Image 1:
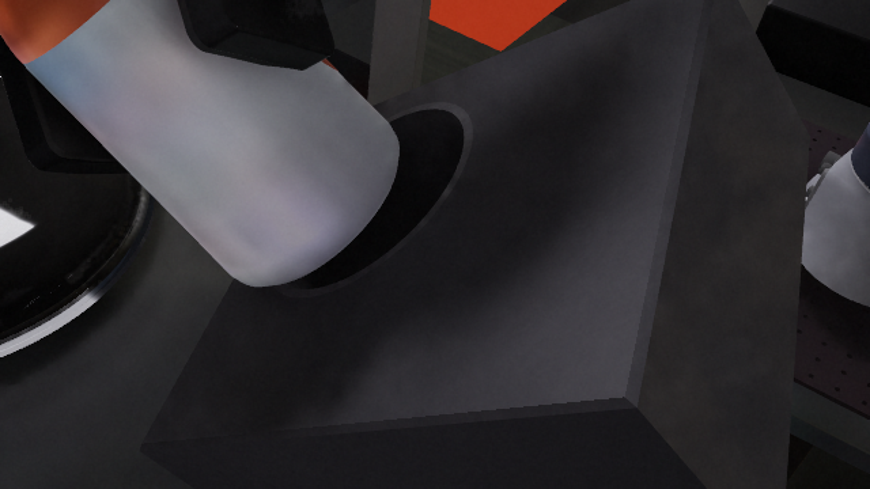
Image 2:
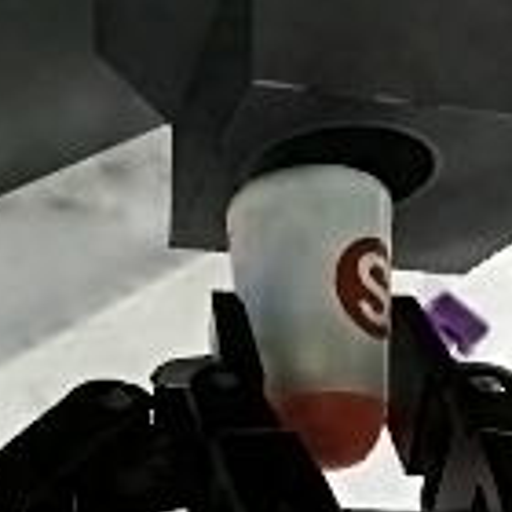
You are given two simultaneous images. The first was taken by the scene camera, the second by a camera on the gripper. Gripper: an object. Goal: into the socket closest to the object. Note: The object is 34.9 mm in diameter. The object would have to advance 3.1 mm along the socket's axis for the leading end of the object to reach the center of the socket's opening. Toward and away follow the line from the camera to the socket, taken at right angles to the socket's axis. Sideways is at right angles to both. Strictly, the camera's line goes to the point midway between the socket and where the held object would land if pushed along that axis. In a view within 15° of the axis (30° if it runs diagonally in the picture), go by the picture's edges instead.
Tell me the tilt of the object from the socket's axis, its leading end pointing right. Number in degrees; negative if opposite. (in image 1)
0
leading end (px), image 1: (322, 210)
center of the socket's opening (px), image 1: (365, 194)
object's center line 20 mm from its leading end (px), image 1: (237, 124)
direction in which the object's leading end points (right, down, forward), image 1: [0.57, 0.63, 0.53]
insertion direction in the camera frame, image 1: [0.58, 0.63, 0.51]
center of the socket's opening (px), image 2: (337, 176)
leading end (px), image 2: (307, 197)
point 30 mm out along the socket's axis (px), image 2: (340, 310)
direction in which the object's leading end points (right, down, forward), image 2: [0.01, -0.98, 0.20]
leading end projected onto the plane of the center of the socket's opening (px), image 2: (307, 185)
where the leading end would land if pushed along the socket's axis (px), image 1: (334, 222)

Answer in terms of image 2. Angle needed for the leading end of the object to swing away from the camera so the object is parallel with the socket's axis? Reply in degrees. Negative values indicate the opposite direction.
1
